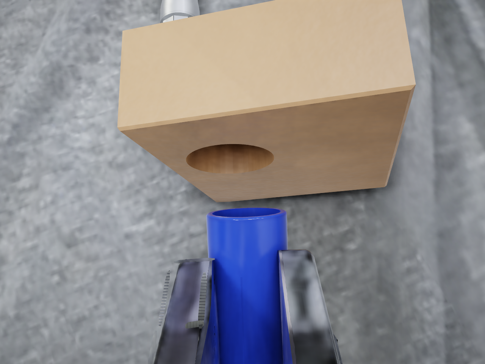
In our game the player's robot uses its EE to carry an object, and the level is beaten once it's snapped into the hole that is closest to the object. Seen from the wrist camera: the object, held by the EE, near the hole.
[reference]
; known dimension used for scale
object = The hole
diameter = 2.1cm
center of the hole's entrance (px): (230, 160)
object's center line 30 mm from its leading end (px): (251, 351)
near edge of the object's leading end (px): (247, 217)
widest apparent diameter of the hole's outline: 88 px
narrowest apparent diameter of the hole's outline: 29 px
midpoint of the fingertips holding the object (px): (249, 296)
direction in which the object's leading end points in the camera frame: [-0.04, -1.00, -0.06]
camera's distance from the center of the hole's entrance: 10.1 cm
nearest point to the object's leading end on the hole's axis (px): (231, 220)
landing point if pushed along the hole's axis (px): (243, 147)
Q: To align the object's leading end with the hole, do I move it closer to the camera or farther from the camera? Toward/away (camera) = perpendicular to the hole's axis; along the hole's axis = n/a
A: farther
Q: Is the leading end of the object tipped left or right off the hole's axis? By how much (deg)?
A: 0°
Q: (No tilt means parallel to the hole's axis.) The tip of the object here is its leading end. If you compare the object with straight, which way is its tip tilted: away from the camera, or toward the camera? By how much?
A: Toward the camera, 20 degrees
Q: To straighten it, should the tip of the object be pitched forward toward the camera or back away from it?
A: The tip should be pitched back away from the camera.
